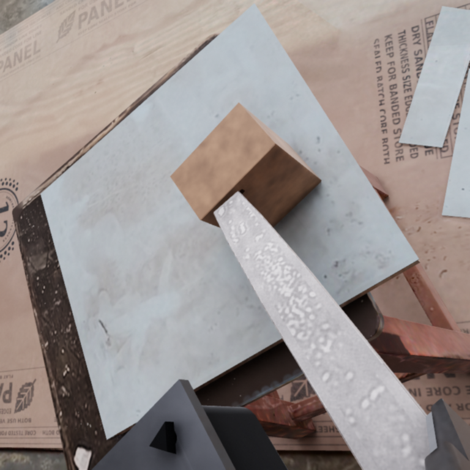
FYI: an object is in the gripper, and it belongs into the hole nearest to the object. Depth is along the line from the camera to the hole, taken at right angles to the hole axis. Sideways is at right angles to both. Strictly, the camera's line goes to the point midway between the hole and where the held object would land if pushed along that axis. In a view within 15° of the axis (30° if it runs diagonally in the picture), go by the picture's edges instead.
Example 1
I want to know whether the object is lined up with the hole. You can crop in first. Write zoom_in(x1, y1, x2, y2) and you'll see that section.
zoom_in(150, 120, 330, 300)
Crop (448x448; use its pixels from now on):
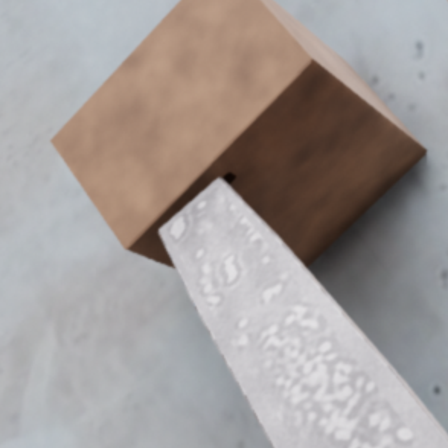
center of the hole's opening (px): (200, 207)
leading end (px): (191, 207)
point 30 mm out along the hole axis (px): (267, 297)
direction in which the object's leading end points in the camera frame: [-0.36, -0.54, 0.76]
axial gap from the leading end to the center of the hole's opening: 0.33 cm
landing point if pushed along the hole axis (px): (184, 197)
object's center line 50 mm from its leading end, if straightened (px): (311, 367)
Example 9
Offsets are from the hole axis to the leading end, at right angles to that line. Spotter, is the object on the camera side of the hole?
Yes
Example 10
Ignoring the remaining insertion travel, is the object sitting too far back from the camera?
No.
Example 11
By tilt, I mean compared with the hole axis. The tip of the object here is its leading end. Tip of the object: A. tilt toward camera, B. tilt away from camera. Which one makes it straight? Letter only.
A
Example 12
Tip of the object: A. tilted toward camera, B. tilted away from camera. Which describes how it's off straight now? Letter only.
B
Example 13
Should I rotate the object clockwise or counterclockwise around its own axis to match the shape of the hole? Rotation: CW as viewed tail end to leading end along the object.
counterclockwise
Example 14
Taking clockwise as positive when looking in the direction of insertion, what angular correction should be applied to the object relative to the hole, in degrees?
-9.4°
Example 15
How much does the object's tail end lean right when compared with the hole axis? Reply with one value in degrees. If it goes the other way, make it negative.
-0.6
